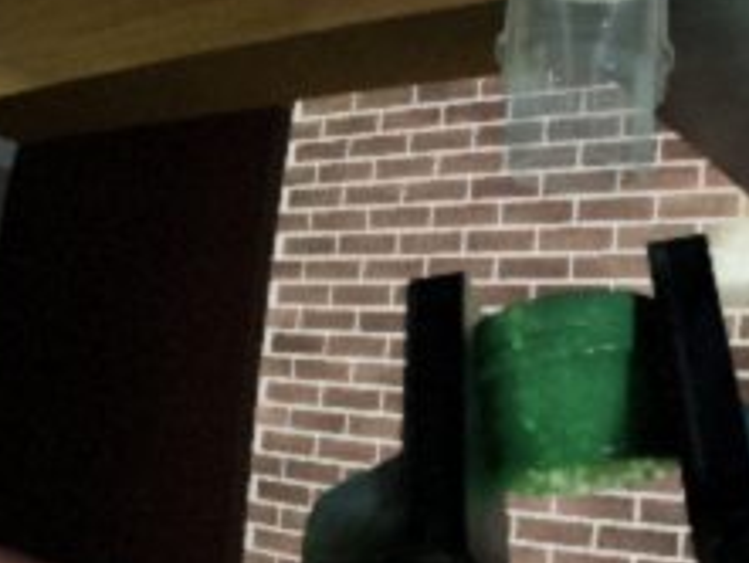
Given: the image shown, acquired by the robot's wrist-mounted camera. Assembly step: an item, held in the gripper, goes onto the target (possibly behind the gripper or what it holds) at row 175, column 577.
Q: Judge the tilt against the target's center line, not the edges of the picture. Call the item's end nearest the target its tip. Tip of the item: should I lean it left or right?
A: Right.

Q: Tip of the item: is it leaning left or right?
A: Left.

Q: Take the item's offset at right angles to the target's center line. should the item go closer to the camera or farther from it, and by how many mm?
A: farther from the camera, 8.5 mm

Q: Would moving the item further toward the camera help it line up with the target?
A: No

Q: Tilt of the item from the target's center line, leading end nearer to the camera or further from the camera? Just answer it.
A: Further
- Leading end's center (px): (567, 325)
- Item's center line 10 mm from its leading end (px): (578, 402)
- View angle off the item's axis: 72 deg
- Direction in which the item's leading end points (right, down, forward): [-0.14, -0.90, 0.41]
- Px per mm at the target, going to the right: 7.3
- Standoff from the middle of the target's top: 21.8 mm
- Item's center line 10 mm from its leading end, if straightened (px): (562, 405)
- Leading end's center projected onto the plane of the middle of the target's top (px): (577, 157)
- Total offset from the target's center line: 8.5 mm
